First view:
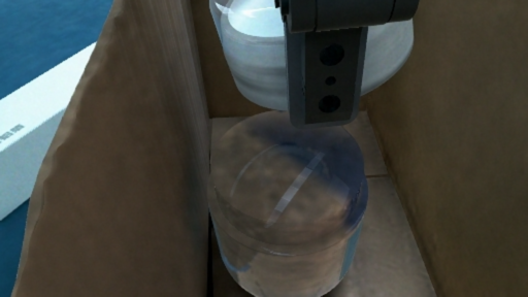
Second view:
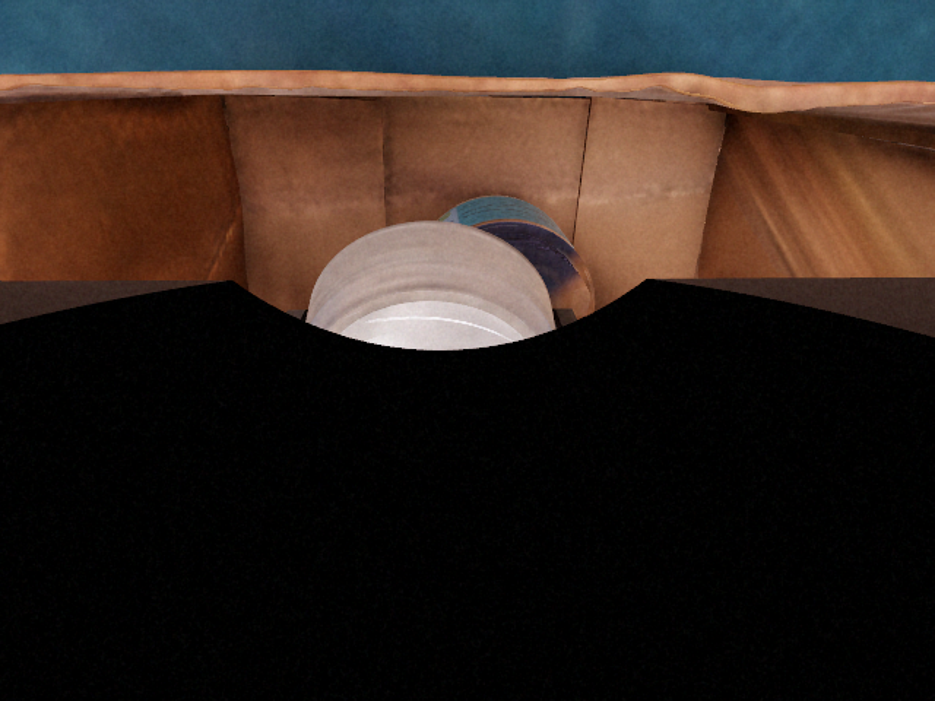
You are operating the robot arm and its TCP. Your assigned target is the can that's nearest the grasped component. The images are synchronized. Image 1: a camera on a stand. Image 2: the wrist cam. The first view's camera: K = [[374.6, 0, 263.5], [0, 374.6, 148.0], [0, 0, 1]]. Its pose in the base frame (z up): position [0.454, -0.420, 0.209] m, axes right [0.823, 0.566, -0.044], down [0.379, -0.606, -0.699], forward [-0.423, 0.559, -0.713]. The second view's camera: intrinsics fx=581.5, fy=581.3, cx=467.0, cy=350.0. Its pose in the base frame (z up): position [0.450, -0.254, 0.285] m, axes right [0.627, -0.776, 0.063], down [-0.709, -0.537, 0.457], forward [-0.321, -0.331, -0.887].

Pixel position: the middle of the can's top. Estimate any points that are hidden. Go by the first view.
(286, 158)

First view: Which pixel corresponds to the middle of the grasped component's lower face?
(318, 50)

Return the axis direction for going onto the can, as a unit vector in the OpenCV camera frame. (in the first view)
[0.04, 0.70, 0.71]

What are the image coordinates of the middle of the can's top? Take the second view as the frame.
(510, 329)

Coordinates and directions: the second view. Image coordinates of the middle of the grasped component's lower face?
(431, 327)

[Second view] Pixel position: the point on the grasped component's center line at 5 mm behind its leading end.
(431, 338)

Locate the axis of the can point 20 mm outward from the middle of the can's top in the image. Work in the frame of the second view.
(517, 355)

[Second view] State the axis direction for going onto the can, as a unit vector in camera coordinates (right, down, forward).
[-0.06, -0.46, 0.89]

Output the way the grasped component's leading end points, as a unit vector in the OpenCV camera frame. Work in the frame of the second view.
[-0.04, -0.67, 0.74]

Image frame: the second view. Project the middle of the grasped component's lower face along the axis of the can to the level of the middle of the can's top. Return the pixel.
(431, 288)

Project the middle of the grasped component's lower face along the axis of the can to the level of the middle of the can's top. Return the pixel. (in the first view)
(314, 111)

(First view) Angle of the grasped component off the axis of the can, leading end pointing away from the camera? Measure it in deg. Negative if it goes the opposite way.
1

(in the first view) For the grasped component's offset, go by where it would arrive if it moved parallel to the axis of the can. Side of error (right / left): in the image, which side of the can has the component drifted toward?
Right

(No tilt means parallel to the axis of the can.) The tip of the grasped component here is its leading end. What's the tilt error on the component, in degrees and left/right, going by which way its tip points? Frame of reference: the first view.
15° right

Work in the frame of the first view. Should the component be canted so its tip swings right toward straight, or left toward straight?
Left

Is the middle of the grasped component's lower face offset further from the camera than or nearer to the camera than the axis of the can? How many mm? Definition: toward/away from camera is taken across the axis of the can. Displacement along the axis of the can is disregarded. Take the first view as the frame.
further, 30.3 mm

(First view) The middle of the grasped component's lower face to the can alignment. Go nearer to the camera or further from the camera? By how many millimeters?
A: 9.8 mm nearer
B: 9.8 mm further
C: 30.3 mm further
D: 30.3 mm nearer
D

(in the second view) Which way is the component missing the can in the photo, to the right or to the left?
It's missing it to the left.

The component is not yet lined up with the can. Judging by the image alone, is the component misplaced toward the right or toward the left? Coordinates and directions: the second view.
Toward the left

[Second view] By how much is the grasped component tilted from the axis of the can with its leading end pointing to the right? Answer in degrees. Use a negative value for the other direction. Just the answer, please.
3

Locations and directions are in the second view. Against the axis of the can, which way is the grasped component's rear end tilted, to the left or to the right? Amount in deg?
left, 3°
